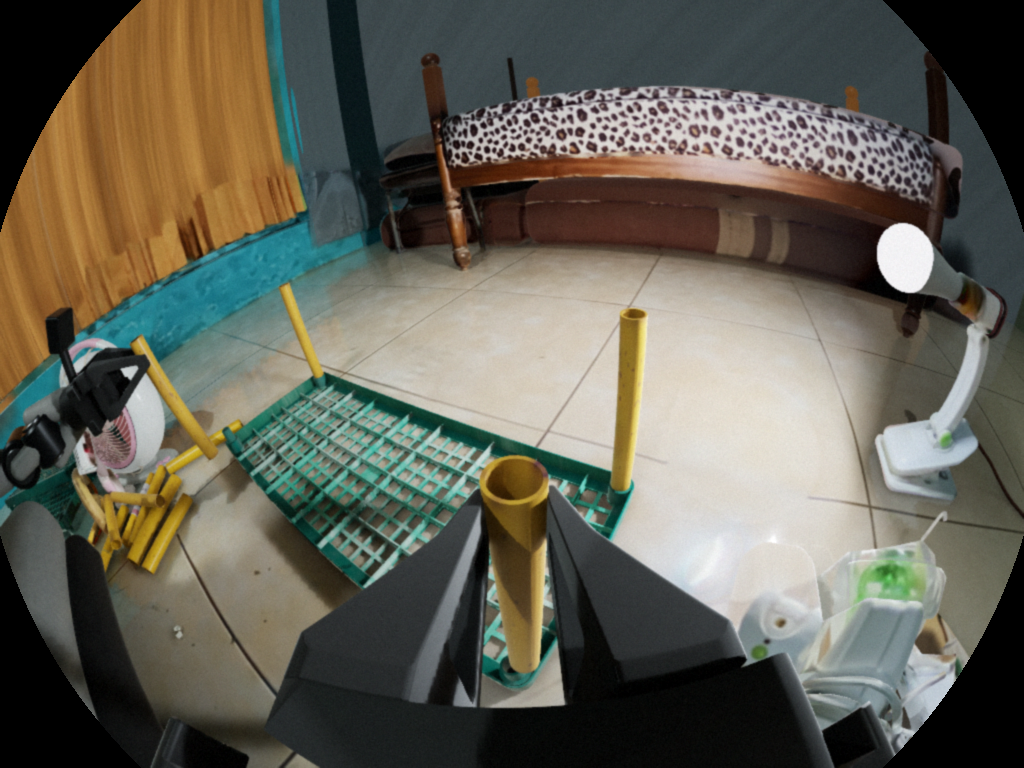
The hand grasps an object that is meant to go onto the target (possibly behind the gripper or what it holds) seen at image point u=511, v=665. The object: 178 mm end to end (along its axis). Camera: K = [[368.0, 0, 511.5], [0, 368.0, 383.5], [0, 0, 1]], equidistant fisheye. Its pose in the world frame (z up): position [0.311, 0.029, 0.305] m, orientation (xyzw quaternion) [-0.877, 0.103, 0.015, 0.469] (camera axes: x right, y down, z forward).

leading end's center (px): [524, 660]
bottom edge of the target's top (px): [511, 675]
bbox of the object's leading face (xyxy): [509, 647, 539, 673]
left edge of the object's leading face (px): [509, 660]
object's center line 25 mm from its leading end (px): [523, 649]
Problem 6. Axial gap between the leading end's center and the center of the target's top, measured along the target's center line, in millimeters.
Can't tell exactly when looking along the axis: roughly 0 to 20 mm. A look from the side would settle it.
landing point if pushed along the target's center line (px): [525, 661]
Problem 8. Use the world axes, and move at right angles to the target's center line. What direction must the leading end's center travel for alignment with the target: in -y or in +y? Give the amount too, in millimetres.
1 mm -y
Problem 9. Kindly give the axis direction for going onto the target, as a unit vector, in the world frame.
[0.00, 0.00, -1.00]
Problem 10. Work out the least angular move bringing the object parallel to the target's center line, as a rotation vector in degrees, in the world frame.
[3, -5, 0]
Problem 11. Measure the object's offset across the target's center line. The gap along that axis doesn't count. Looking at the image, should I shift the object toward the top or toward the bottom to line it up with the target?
Shift it toward the bottom of the image.
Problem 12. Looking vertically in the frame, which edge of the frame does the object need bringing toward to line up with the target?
The bottom edge
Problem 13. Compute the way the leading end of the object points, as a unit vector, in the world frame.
[-0.09, -0.05, -0.99]
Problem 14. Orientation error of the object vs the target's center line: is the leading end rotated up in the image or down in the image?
down
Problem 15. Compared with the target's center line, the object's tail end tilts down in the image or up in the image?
up
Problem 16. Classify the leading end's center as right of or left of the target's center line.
right
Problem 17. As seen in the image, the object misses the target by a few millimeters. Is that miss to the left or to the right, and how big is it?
To the right, 9 mm
